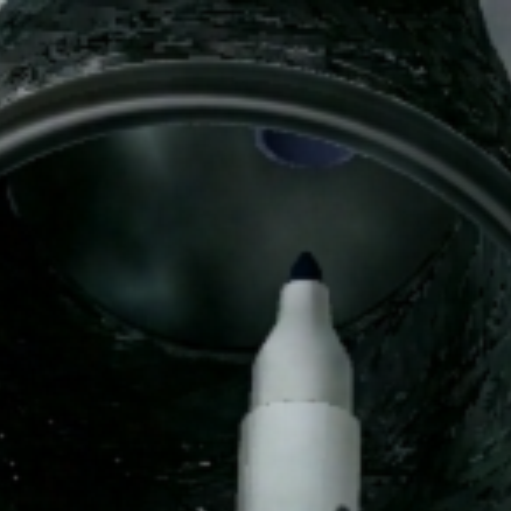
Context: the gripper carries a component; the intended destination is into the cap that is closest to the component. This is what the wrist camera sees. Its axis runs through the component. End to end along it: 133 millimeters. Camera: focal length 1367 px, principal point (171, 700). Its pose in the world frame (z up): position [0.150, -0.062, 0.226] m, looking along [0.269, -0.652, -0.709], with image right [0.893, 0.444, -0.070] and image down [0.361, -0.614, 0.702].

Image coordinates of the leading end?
(306, 254)

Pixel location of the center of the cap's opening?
(311, 135)

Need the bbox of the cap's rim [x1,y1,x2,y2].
[263, 103, 359, 164]

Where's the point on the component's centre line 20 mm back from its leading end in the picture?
(301, 386)

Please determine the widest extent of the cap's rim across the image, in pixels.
97

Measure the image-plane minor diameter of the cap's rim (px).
61

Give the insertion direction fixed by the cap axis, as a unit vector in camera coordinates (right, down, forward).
[0.05, -0.97, 0.23]

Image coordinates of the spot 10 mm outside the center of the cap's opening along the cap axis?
(308, 198)

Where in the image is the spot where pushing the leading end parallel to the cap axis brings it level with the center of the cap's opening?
(310, 122)

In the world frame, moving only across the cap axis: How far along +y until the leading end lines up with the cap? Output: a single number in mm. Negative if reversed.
-2

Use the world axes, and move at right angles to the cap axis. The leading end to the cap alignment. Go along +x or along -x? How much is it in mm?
1 mm +x

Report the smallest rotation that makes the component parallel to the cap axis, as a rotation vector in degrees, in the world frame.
[3, 2, 0]

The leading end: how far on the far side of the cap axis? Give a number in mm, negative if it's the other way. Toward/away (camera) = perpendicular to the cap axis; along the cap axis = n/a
-3

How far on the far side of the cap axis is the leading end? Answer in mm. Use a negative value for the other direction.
-3

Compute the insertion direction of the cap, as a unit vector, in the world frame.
[-0.24, 0.47, -0.85]
